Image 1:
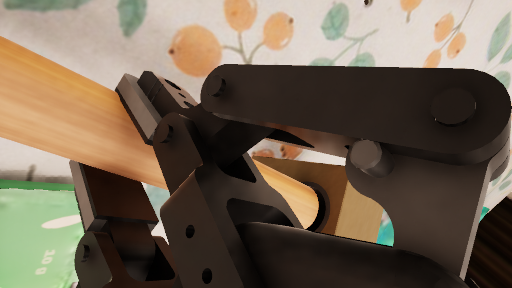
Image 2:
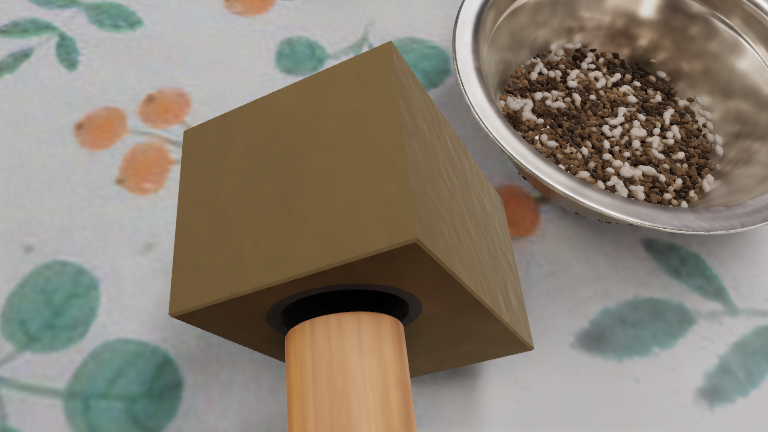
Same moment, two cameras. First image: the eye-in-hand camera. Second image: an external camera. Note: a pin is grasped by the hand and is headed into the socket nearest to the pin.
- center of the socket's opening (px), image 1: (303, 210)
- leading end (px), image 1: (300, 208)
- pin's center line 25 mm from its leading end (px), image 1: (271, 196)
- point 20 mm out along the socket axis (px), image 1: (282, 201)
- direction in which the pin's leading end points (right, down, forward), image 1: [0.69, 0.37, 0.62]
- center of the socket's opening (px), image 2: (345, 315)
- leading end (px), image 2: (344, 330)
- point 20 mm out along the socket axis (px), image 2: (350, 405)
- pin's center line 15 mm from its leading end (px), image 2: (350, 399)
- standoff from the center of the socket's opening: 0.34 cm
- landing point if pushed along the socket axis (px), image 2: (343, 316)
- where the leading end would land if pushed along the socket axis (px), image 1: (303, 209)
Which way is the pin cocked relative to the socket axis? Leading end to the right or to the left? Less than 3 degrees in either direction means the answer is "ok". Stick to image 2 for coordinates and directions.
ok
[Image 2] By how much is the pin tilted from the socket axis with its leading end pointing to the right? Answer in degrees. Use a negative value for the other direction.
-1
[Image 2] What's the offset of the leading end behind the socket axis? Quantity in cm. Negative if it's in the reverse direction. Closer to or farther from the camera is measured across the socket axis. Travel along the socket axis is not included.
0.02
